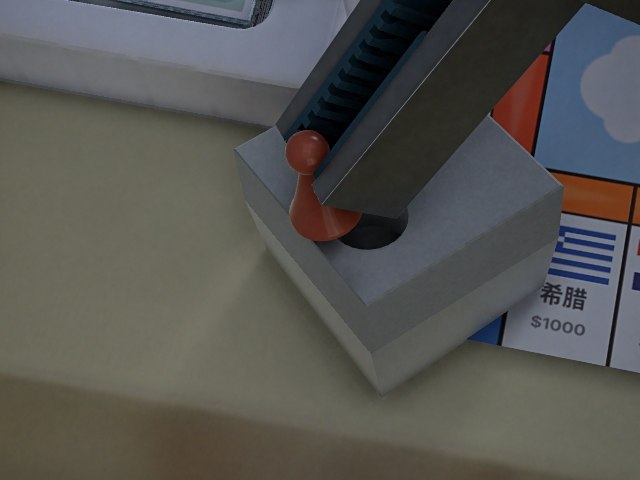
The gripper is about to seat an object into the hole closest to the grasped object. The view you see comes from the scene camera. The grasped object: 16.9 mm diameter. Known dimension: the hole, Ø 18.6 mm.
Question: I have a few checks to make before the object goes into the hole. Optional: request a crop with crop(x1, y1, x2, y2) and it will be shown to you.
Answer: crop(230, 60, 500, 330)
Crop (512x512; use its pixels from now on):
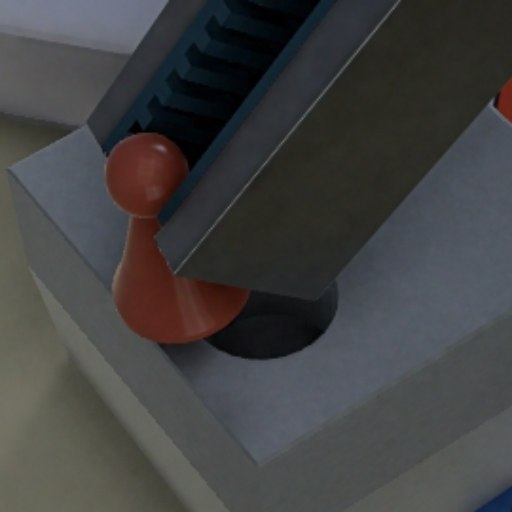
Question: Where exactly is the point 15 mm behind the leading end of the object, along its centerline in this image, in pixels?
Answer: (158, 211)
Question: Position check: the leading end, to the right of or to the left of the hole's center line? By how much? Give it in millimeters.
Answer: 9.4 mm left
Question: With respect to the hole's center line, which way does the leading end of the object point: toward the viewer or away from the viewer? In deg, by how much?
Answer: 2 deg toward
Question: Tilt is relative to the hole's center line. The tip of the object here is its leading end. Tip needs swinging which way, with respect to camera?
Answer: Away from the camera.
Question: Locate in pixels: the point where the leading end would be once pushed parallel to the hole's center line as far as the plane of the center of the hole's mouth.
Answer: (187, 313)
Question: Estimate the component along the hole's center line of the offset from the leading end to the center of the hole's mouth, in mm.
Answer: 4.5
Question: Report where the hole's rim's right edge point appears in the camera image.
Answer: (338, 288)
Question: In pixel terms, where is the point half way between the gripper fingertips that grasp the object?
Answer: (205, 206)
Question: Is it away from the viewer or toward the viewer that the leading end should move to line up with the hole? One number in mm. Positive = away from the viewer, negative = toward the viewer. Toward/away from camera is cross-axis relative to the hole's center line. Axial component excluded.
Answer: 1.0
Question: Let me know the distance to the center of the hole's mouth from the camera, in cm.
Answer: 28.7 cm
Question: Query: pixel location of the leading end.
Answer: (184, 291)
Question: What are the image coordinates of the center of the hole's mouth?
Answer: (262, 298)
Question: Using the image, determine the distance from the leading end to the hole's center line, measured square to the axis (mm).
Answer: 9.5
